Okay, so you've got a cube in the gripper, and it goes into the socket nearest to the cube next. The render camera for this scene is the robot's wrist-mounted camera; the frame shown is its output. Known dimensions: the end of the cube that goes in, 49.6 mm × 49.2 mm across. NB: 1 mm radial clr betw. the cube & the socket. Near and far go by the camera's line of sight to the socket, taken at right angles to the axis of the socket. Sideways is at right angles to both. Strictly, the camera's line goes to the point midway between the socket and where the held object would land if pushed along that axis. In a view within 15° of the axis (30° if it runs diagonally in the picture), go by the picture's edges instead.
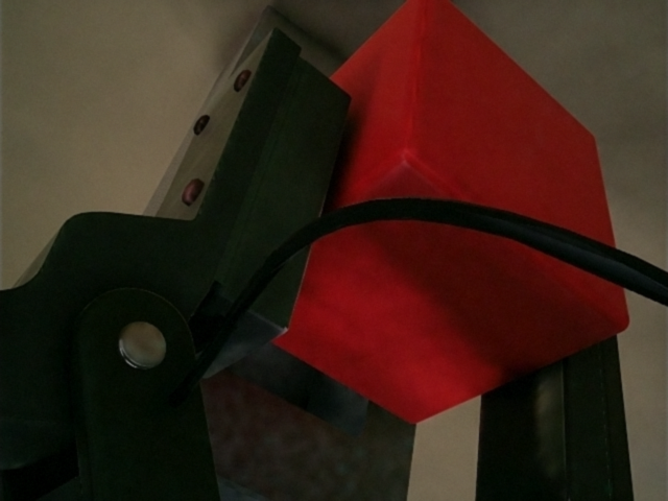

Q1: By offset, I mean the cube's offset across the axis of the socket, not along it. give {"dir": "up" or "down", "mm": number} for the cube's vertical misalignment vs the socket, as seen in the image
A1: {"dir": "down", "mm": 3.1}
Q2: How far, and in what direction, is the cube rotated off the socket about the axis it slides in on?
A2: 2 degrees counterclockwise
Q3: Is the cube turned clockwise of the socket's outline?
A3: No.
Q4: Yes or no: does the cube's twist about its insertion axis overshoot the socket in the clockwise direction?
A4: No
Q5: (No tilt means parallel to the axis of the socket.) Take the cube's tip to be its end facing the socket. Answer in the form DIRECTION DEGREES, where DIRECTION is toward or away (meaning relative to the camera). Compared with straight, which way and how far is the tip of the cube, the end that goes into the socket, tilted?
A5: toward 4
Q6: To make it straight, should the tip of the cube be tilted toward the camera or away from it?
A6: The tip should be tilted 4° away from the camera.
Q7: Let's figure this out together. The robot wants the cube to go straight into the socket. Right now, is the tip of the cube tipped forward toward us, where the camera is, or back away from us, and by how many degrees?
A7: Forward toward us, 4 degrees.
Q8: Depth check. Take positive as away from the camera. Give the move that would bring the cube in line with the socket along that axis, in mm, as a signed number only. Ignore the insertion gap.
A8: +3.4
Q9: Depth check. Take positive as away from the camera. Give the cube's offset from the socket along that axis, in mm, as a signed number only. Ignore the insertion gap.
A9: -3.4
